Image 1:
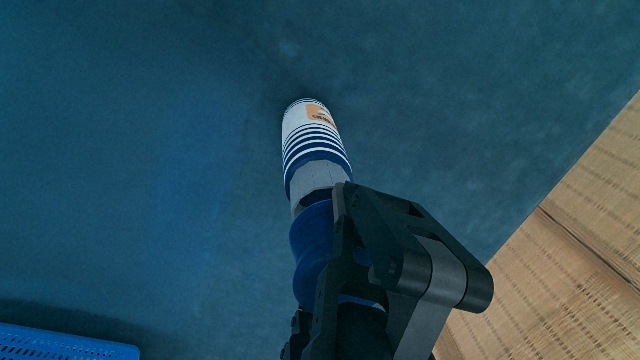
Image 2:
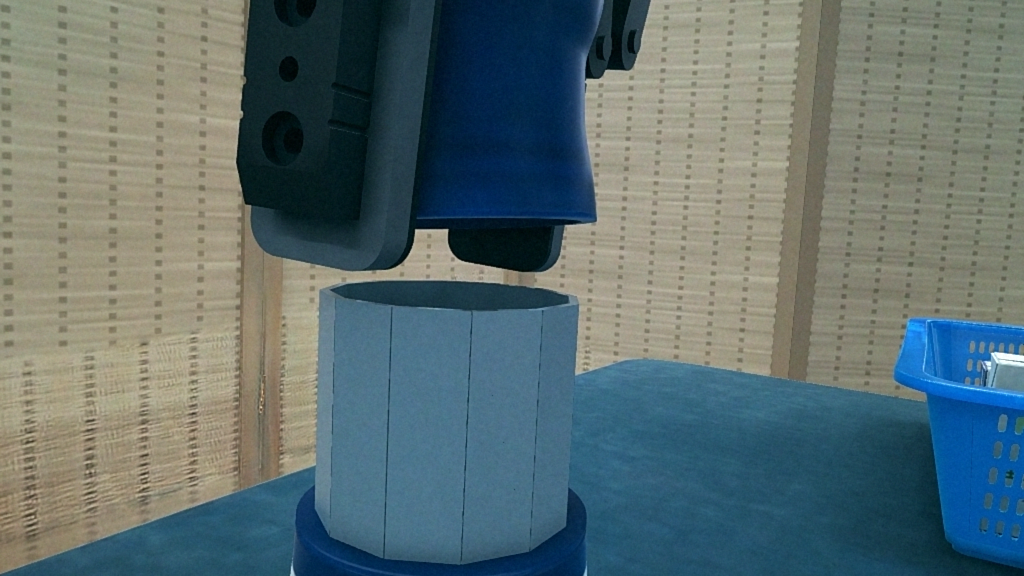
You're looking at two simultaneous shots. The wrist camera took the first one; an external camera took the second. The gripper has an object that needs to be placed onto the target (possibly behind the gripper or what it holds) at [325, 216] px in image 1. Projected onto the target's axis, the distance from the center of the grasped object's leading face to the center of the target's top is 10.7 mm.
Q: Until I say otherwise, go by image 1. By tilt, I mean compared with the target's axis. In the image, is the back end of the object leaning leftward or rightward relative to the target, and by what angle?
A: Rightward, 4°
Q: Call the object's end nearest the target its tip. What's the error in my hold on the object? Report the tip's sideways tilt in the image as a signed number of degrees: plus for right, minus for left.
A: -4°
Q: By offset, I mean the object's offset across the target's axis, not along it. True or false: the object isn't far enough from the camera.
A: False
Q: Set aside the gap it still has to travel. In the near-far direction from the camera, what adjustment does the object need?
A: Move it nearer the camera.
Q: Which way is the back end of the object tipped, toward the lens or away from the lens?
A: Away from the lens
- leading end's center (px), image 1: (330, 233)
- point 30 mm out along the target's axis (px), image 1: (332, 249)
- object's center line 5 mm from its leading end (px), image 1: (332, 239)
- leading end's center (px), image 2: (452, 224)
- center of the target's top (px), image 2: (452, 292)
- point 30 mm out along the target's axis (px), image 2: (460, 99)
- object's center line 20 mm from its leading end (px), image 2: (449, 100)
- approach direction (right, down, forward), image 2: [-0.05, 0.99, 0.10]
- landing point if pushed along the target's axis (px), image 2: (450, 289)
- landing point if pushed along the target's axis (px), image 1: (328, 222)
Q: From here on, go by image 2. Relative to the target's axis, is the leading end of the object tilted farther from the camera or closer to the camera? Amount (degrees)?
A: 3° closer
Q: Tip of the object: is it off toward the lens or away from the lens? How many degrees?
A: Toward the lens, 3°
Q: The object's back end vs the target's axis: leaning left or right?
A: left
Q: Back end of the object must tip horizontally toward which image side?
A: Right
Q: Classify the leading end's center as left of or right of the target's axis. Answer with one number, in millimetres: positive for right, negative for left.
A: -0.5
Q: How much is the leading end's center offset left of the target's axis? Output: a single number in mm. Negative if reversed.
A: 0.5
